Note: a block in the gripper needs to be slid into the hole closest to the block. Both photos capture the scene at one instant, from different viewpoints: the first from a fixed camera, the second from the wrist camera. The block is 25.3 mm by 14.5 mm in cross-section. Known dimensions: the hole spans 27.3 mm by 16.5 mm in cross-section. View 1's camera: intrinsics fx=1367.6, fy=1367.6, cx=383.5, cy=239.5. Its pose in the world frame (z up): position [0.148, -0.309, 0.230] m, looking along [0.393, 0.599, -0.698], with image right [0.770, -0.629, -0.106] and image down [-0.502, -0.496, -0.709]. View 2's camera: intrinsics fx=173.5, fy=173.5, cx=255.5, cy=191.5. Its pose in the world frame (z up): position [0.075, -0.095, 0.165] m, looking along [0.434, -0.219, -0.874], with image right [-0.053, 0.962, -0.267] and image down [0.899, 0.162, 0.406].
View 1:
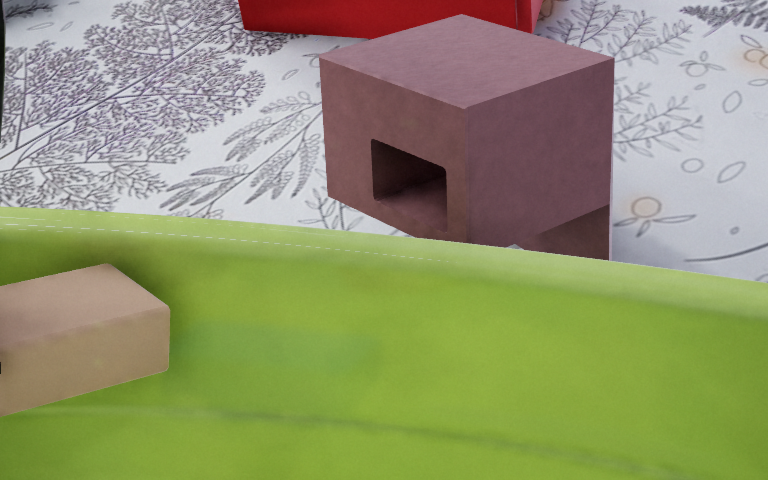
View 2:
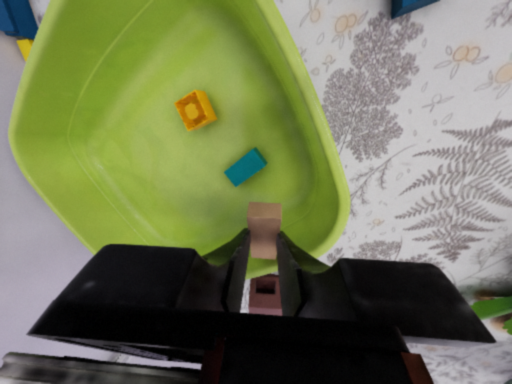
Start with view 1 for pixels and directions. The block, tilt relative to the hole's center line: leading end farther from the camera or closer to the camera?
farther
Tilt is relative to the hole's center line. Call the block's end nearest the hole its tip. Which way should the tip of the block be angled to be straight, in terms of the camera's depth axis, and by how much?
Toward the camera, 4°
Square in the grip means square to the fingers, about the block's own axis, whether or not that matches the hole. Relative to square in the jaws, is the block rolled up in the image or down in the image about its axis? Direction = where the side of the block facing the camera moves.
down
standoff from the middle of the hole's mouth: 75.4 mm
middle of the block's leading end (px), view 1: (139, 315)
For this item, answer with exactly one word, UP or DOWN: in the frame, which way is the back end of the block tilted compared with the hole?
UP
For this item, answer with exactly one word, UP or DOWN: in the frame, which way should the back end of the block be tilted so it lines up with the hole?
DOWN
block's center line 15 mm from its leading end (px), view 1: (73, 331)
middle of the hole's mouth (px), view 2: (265, 286)
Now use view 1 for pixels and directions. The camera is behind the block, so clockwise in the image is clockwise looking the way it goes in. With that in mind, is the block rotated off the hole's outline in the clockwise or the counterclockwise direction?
It's rotated off in the clockwise direction.
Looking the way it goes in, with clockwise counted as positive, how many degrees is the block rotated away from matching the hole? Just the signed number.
+2
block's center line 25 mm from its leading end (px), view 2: (264, 241)
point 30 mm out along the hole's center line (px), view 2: (265, 276)
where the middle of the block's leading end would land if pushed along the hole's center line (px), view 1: (417, 209)
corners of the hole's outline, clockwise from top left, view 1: (370, 137), (446, 168), (447, 234), (373, 200)
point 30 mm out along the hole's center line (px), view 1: (306, 222)
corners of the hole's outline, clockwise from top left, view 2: (255, 279), (275, 280), (276, 294), (254, 293)
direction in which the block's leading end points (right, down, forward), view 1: [0.77, -0.18, 0.61]
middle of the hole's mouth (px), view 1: (408, 184)
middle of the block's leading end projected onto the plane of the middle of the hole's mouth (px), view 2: (263, 282)
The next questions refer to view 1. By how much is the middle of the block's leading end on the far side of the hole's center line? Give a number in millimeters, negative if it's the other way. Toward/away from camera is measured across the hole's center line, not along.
0.0
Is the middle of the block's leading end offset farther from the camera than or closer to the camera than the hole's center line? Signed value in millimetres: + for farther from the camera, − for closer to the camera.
0.0
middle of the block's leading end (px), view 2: (263, 252)
